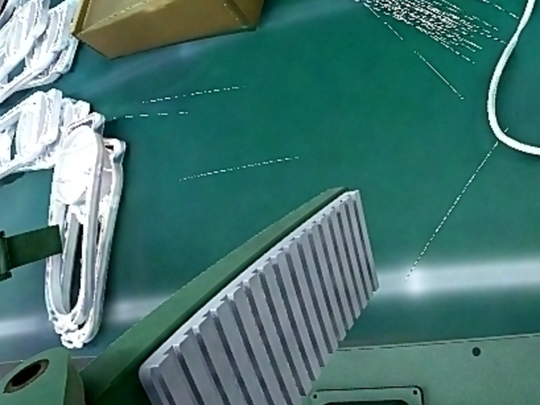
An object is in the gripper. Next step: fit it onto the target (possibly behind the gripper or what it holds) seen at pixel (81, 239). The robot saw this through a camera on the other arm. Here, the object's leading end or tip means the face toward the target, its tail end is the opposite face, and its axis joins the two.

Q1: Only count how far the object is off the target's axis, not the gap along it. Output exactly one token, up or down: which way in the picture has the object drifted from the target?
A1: up

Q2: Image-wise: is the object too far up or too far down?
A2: Too far up

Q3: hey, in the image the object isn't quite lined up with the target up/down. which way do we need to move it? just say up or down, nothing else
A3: down

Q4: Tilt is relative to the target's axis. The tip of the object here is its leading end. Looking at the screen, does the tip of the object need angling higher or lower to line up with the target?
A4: Higher
